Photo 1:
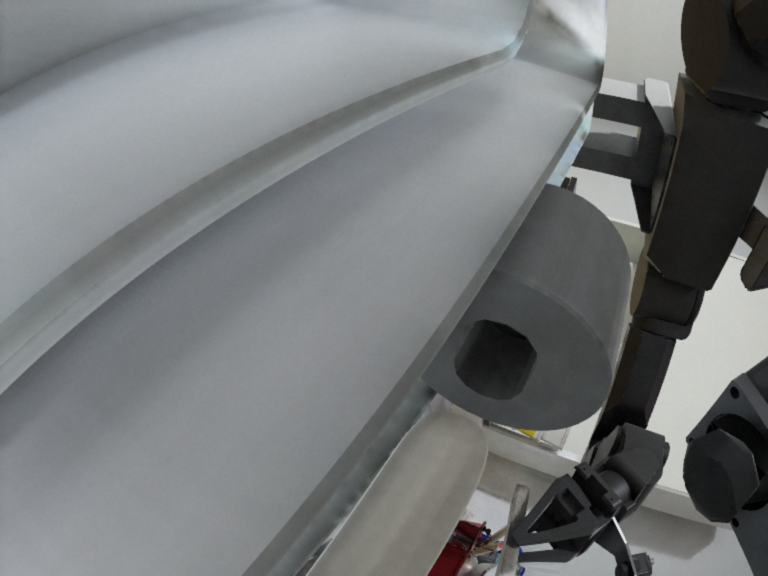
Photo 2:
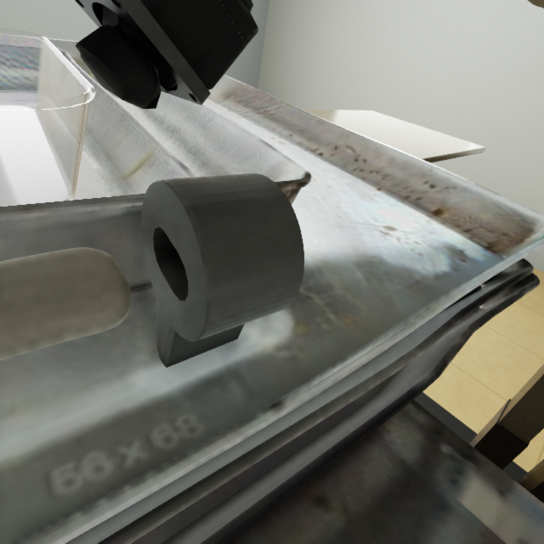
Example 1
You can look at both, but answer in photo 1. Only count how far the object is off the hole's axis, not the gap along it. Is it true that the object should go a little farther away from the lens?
No
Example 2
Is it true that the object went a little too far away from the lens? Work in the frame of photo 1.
Yes
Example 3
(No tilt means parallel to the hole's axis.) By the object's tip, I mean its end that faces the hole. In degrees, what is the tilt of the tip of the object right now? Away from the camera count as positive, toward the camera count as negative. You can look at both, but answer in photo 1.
-2.6°
